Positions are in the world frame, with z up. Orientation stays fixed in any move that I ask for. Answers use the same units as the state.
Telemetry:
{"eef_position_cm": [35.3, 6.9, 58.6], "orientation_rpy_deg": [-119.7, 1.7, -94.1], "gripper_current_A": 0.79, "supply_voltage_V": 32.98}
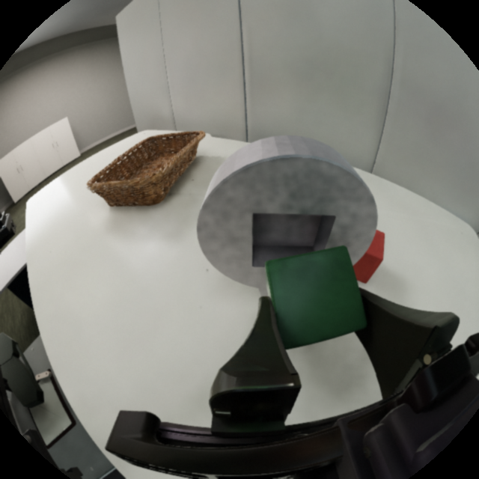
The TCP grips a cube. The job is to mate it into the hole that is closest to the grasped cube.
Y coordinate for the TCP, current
6.9 cm
